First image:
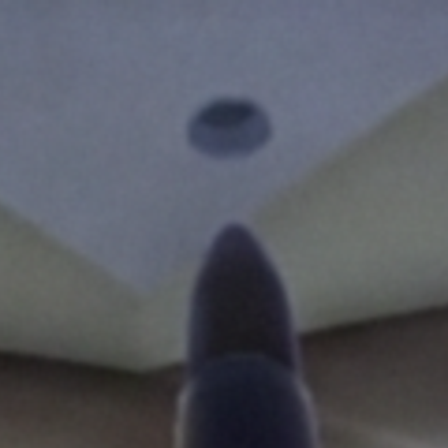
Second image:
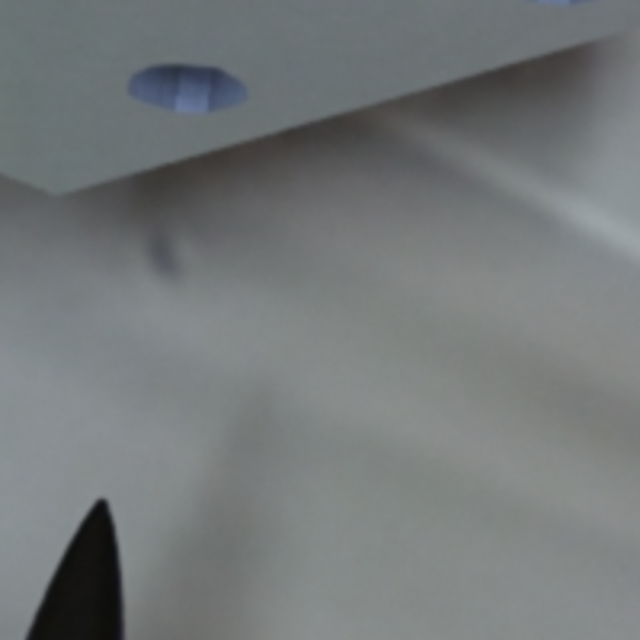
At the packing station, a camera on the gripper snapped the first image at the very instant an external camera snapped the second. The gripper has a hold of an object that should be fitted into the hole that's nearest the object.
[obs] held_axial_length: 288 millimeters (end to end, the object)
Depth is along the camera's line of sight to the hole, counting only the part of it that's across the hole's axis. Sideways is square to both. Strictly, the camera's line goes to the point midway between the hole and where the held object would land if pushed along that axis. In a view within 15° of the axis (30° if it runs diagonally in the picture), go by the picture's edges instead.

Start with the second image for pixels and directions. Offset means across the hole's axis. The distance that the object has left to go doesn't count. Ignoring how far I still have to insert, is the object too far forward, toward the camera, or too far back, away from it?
It's too far forward.

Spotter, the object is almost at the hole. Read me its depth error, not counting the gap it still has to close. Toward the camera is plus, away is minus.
+2.7 mm

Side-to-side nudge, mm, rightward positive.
1.5 mm

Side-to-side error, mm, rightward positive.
-1.5 mm
